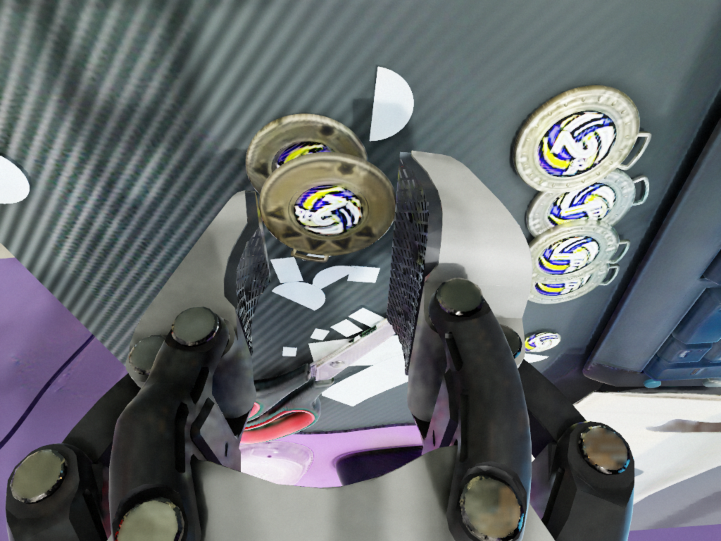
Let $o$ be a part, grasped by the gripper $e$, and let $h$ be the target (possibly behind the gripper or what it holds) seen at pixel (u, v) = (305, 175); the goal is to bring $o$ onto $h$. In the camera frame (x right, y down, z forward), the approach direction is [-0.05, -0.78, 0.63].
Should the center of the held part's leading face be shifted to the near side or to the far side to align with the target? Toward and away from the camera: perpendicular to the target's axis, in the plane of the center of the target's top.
far side

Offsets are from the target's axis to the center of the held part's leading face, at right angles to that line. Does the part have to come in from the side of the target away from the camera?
No
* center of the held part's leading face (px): (326, 211)
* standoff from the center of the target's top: 19.1 mm
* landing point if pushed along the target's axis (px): (326, 167)
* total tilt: 0°
